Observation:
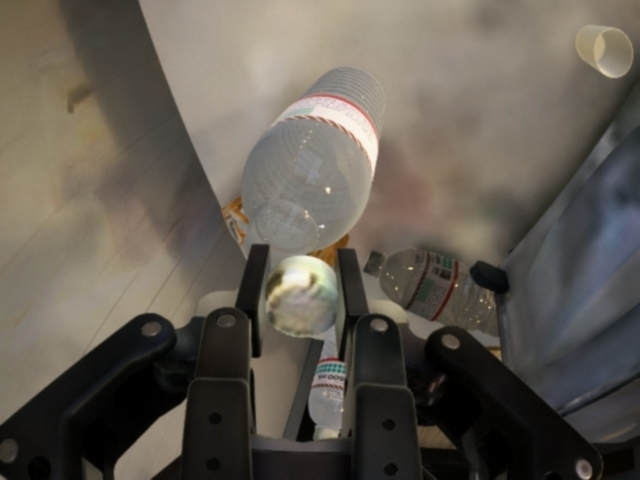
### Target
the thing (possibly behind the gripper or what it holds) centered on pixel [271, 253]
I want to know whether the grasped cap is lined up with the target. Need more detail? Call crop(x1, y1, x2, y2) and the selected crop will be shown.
crop(210, 140, 450, 380)
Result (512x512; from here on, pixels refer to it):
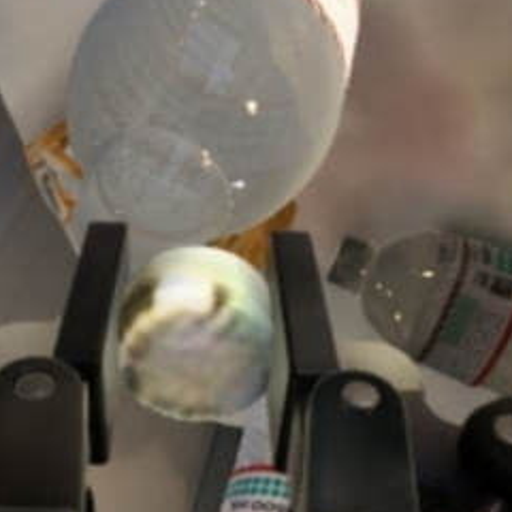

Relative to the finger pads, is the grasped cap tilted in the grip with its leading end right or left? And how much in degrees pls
0 degrees

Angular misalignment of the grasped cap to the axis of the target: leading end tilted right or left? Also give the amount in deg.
left, 7 degrees

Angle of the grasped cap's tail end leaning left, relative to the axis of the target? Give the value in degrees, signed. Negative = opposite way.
-7

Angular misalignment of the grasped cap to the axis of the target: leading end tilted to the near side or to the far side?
far side

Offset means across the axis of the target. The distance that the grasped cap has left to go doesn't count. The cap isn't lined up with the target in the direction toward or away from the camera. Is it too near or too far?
Too far

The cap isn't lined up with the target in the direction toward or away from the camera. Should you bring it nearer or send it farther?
Nearer
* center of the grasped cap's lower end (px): [197, 315]
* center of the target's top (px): [131, 241]
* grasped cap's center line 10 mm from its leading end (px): [196, 348]
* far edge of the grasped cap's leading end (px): [175, 374]
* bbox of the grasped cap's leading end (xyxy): [120, 246, 274, 376]
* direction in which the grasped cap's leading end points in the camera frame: [-0.03, -0.40, 0.91]
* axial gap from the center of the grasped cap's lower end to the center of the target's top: 7.7 mm
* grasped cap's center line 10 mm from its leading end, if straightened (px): [181, 361]
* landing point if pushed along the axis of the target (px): [208, 283]
